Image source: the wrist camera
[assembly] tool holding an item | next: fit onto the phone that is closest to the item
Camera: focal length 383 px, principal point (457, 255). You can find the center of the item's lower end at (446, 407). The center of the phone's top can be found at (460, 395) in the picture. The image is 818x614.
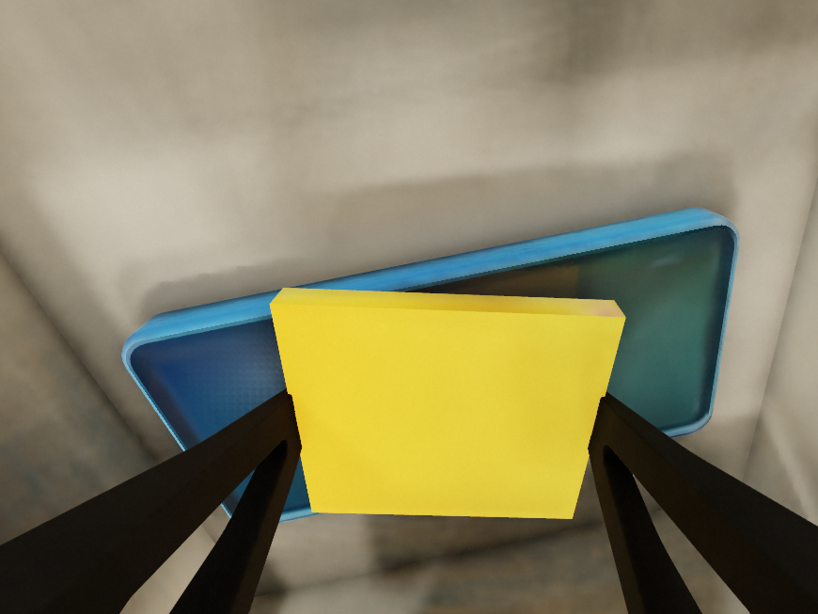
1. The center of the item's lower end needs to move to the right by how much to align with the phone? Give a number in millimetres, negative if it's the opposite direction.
4.6
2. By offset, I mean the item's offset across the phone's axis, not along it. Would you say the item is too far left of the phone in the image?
Yes
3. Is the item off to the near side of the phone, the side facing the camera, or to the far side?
near
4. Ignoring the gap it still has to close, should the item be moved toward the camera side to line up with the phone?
No
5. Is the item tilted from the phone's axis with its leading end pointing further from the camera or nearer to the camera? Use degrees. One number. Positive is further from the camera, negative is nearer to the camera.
0
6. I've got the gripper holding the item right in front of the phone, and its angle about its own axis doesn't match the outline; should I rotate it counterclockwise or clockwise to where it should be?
Rotate it 11° counterclockwise.
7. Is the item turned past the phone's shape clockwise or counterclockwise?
clockwise
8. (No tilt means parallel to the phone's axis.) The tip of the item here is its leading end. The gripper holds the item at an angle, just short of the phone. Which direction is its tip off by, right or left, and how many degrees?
Right, 7 degrees
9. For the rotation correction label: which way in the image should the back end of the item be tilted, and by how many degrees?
Right, 7°
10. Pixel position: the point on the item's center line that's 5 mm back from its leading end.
(445, 421)
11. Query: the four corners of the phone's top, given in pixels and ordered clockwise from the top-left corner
(102, 342), (749, 213), (712, 432), (237, 535)
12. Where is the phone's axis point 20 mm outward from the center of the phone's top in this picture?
(468, 452)
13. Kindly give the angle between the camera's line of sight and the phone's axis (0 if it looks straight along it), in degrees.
45°
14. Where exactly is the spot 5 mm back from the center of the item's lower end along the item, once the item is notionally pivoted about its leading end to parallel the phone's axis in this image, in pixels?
(447, 421)
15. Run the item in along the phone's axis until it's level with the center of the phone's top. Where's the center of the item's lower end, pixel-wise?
(444, 393)
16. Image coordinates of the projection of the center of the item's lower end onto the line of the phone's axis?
(462, 409)
